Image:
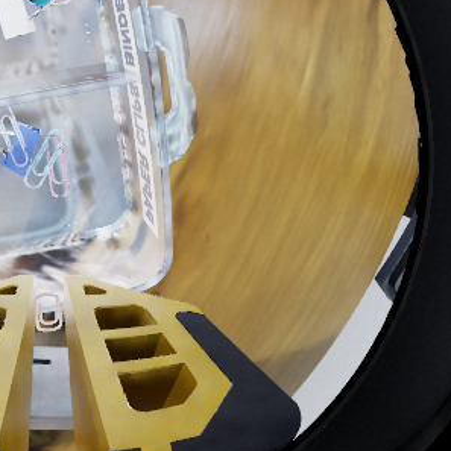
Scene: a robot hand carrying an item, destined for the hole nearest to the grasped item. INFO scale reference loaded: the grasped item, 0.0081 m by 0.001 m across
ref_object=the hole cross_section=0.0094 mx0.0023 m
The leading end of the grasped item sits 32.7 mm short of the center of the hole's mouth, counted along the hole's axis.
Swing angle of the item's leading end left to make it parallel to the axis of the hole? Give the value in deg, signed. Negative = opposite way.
6
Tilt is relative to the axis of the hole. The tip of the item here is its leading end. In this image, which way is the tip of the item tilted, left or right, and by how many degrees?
Right, 6 degrees
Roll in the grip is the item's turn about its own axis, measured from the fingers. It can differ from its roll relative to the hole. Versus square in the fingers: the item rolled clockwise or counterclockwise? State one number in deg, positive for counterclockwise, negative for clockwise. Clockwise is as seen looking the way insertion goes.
6
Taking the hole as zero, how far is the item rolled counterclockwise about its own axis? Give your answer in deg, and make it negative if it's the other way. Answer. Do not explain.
6
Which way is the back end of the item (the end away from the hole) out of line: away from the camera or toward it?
Toward it
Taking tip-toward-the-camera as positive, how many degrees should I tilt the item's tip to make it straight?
5 degrees
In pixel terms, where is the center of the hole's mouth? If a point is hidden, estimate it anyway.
(39, 361)
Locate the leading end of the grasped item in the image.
(49, 330)
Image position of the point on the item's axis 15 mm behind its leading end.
(48, 313)
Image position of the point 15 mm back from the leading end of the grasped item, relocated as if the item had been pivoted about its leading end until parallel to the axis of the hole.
(55, 310)
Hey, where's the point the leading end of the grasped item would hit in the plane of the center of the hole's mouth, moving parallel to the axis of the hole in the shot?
(40, 361)
